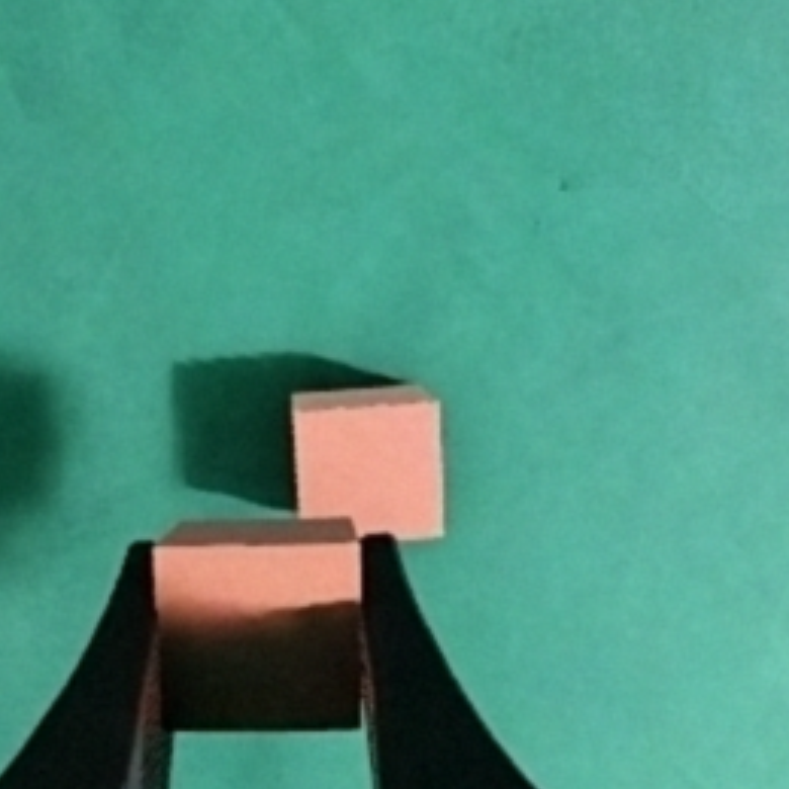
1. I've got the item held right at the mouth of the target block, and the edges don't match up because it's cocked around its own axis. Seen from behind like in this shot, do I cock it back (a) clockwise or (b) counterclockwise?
b
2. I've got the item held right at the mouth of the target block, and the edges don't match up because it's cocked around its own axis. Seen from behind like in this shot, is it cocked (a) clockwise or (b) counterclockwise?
a
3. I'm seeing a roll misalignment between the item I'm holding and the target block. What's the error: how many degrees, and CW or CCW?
2° CW
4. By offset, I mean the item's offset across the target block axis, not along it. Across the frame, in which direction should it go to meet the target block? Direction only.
right
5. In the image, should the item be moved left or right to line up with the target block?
Right
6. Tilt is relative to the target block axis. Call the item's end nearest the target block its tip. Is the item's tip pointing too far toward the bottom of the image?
Yes
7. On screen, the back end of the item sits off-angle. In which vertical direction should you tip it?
Down
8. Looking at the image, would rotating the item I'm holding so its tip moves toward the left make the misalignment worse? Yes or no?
No
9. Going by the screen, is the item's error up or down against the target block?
The error is down on the screen.
